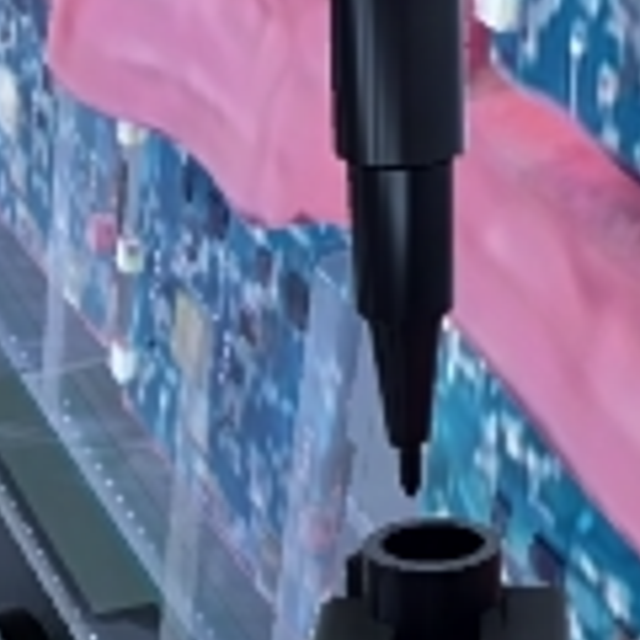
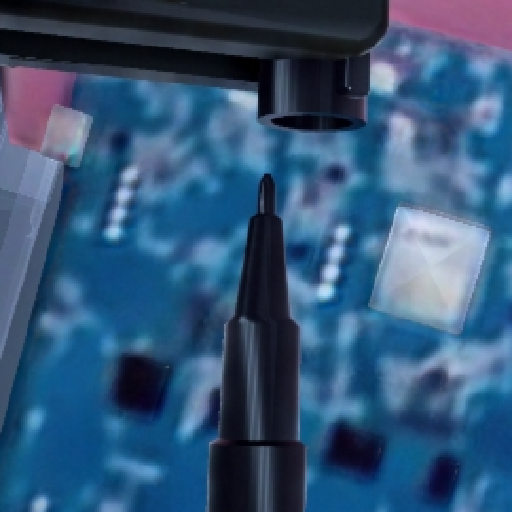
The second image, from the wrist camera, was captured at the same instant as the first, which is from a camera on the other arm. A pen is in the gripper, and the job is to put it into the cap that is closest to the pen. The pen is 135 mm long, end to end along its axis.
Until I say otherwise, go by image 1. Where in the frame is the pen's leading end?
x=411, y=497

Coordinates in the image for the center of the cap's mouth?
x=432, y=544

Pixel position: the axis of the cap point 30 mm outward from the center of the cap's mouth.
x=419, y=170

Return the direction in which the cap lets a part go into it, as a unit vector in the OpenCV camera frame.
[0.02, 0.99, 0.16]

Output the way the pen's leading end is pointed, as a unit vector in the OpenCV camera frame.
[0.01, 0.99, 0.15]

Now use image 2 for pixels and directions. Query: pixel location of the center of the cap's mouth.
x=311, y=121

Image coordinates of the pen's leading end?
x=267, y=173

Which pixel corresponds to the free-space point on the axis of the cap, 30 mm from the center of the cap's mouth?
x=299, y=421

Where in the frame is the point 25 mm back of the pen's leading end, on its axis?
x=258, y=429

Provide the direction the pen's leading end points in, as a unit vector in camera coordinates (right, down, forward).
[0.03, -1.00, 0.07]

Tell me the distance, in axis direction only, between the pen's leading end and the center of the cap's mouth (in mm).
5.9 mm

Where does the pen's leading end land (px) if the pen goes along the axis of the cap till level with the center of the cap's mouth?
x=270, y=114

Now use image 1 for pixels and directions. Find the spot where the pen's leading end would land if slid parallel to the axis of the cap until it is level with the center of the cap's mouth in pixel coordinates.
x=414, y=568

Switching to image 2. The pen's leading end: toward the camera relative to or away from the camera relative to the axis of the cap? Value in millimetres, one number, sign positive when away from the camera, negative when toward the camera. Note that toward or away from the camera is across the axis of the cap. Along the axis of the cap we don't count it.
-2.3

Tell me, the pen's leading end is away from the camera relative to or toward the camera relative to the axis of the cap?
Toward
